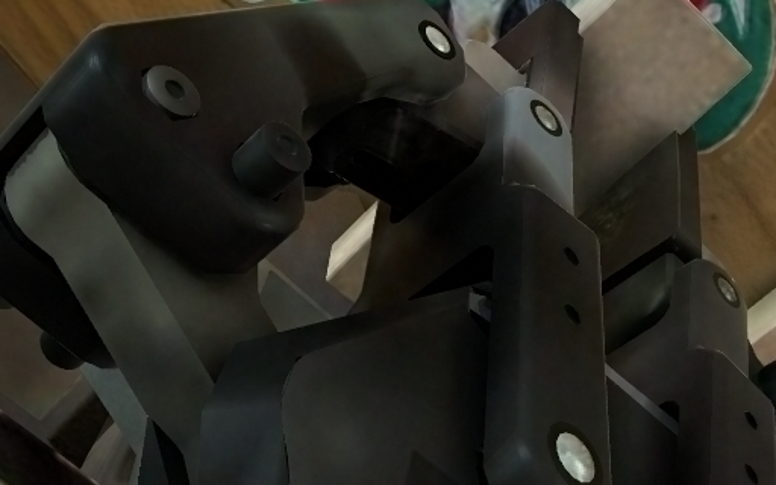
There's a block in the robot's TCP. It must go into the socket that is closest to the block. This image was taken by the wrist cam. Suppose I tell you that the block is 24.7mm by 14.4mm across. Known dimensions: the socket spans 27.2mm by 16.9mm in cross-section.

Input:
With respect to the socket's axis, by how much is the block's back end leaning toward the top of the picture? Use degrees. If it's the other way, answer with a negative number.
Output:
+1
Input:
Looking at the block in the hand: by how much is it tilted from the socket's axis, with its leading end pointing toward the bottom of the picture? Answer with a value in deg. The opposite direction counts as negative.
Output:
+1
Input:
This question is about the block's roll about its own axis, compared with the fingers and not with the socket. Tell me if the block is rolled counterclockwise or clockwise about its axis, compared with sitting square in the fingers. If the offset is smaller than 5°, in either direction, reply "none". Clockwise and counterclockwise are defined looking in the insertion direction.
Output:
none
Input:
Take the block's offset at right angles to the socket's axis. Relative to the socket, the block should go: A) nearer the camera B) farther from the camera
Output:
B
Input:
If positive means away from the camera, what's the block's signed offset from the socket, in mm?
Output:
-4.8 mm
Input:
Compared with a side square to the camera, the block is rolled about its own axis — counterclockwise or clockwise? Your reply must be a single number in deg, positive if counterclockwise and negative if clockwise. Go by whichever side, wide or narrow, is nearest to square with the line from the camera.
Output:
+18
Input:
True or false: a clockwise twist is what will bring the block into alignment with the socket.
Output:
True
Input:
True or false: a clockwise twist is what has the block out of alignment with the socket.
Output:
False
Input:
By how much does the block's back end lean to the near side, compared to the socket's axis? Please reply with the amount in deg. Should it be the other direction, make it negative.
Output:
-1
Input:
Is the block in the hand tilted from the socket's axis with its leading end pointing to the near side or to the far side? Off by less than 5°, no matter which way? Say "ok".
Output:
ok
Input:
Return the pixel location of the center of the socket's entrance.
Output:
(316, 334)
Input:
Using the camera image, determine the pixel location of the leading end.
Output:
(378, 304)
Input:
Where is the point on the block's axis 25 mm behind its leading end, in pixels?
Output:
(475, 213)
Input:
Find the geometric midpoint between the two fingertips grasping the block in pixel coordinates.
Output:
(581, 100)
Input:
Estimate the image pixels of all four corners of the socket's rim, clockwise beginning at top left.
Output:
(270, 268), (373, 357), (364, 403), (253, 309)
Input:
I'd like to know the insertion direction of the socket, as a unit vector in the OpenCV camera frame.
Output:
[-0.70, 0.65, 0.30]
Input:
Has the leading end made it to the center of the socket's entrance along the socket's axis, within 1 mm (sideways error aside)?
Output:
no
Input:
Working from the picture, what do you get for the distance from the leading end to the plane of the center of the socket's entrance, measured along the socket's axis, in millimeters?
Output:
15.5
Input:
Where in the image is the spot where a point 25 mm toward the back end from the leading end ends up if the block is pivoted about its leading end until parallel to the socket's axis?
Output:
(476, 215)
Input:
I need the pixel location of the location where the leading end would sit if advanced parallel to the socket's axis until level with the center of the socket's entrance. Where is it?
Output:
(321, 357)
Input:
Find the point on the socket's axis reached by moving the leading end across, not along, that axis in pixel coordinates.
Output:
(372, 283)
